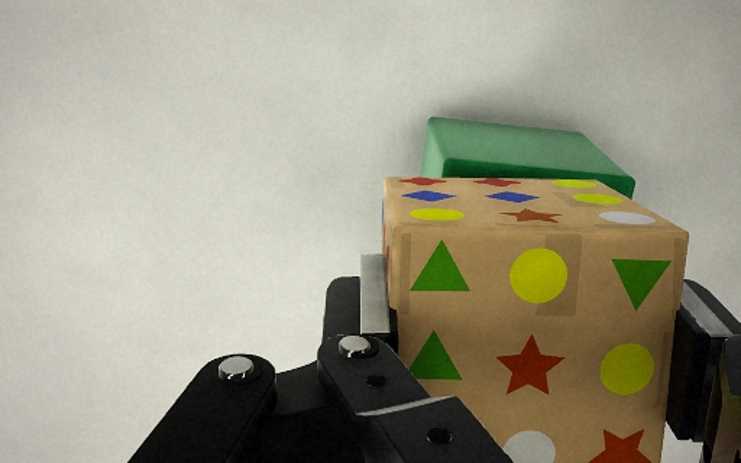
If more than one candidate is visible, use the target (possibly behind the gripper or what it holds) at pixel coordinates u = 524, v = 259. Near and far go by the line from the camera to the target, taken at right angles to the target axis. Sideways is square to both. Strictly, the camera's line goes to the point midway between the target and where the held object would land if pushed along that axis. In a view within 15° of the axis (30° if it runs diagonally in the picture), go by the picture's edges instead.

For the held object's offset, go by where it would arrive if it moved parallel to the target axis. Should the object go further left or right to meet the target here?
right
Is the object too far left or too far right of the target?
left
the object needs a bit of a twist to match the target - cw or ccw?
cw
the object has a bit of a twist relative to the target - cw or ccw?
ccw
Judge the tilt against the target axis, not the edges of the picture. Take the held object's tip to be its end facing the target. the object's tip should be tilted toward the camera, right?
yes
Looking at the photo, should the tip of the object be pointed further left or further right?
It should be pointed further right.
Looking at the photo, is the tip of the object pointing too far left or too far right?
It's pointing too far left.
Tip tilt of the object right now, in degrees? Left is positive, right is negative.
+3°
